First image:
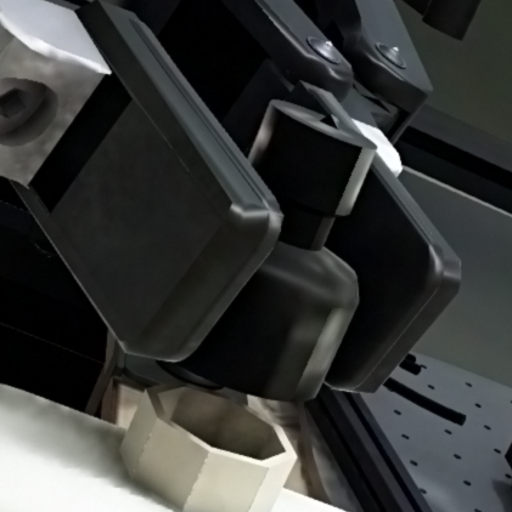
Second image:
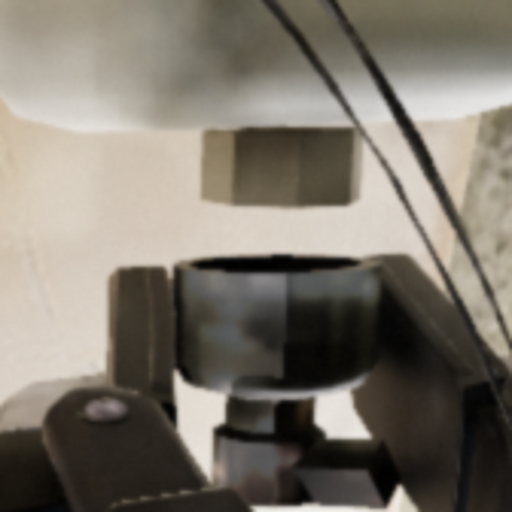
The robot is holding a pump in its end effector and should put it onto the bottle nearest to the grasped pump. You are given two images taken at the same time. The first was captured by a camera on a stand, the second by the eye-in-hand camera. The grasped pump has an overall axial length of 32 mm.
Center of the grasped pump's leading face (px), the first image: (226, 359)
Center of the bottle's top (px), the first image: (222, 422)
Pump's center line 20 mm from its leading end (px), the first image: (291, 207)
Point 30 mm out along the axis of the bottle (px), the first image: (324, 199)
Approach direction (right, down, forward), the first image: [-0.43, 0.83, 0.36]
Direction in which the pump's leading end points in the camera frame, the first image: [-0.41, 0.85, 0.35]
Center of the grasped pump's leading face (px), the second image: (275, 259)
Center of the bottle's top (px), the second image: (280, 199)
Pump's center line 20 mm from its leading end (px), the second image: (269, 414)
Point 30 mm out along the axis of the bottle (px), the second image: (272, 429)
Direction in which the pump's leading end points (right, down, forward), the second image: [0.00, -0.98, -0.20]
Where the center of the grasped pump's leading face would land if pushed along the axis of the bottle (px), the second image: (277, 201)
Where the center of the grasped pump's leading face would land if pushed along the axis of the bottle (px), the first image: (203, 410)
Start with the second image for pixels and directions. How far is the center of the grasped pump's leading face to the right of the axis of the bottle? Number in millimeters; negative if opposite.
0
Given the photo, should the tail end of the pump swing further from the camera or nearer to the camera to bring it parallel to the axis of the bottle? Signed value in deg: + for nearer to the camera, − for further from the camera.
-2
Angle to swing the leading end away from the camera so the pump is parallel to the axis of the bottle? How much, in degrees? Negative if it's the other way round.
-2
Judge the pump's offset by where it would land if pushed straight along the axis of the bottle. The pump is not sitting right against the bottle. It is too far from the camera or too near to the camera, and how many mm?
Too near to the camera, by 3 mm.
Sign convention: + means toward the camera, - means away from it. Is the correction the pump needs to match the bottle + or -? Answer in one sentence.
The correction is -.
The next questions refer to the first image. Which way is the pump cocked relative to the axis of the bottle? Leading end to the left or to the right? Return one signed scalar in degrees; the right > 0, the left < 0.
1
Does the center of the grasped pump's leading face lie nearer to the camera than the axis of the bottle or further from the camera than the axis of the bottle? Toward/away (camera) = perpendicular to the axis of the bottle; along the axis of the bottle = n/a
Further
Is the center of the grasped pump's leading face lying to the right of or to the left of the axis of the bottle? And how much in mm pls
3 mm left
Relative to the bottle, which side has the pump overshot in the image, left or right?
Left
